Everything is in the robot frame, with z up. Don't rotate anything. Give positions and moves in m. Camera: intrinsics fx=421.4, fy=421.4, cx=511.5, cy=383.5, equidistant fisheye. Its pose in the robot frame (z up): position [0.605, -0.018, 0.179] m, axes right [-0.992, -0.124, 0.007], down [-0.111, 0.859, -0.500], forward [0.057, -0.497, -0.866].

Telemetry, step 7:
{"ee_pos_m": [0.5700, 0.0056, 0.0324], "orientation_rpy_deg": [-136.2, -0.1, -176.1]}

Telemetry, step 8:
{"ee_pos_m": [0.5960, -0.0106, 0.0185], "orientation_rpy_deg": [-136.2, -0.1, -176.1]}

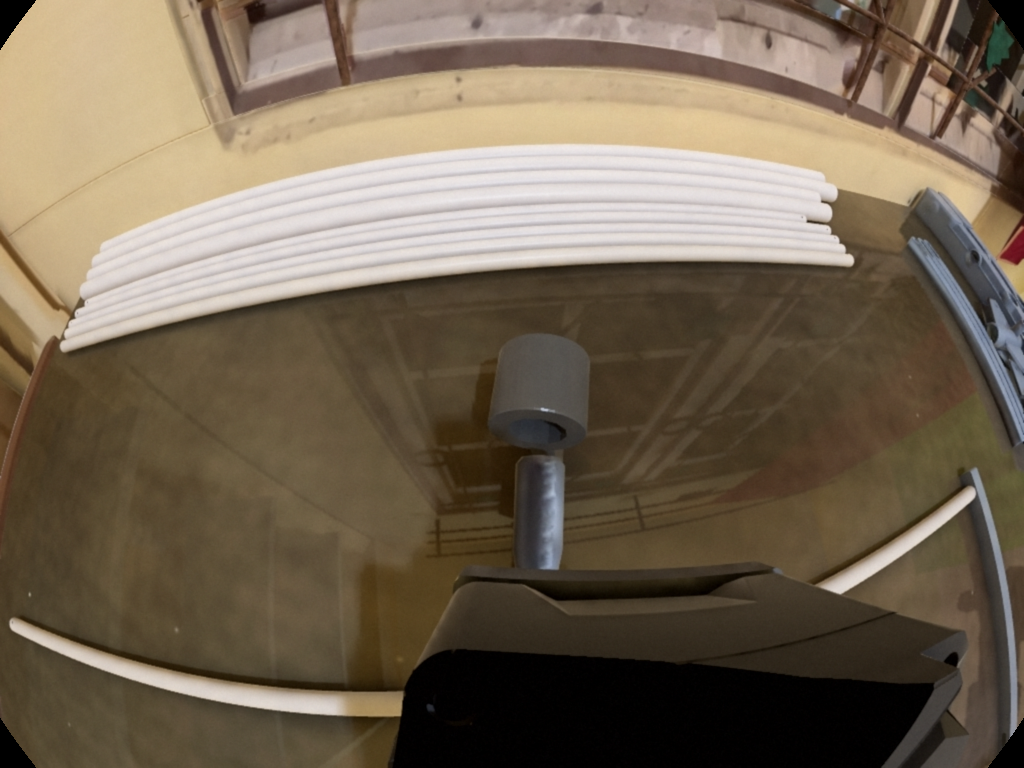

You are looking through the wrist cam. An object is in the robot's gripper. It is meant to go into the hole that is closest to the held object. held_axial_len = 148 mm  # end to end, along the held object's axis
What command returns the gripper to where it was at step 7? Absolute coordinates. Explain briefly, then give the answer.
Now at [0.5960, -0.0106, 0.0185]
Move by [-0.0260, 0.0162, 0.0139]
x: 0.5960 - 0.0260 = 0.5700
y: -0.0106 + 0.0162 = 0.0056
z: 0.0185 + 0.0139 = 0.0324
Final answer: [0.5700, 0.0056, 0.0324]
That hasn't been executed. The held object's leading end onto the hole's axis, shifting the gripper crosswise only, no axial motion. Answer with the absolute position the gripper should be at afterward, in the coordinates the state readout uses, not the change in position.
[0.5982, -0.0106, 0.0203]
